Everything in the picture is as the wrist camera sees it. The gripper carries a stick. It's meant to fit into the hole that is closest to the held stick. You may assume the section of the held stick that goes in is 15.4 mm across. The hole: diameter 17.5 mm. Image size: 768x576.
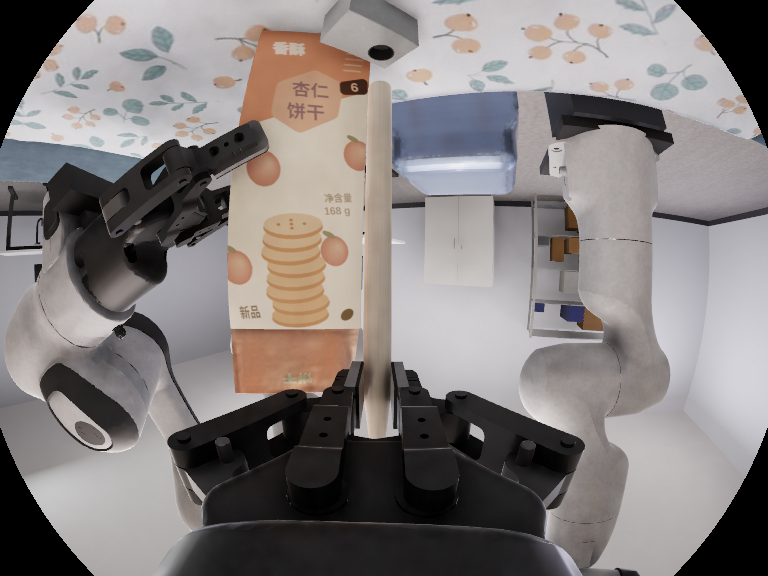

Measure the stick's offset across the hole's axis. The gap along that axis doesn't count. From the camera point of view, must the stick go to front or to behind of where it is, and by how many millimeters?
To behind, 4 mm
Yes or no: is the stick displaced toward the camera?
Yes
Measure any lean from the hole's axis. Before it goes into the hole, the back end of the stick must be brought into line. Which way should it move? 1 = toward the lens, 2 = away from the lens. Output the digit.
2
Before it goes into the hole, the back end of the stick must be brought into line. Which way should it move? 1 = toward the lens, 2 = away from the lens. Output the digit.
2
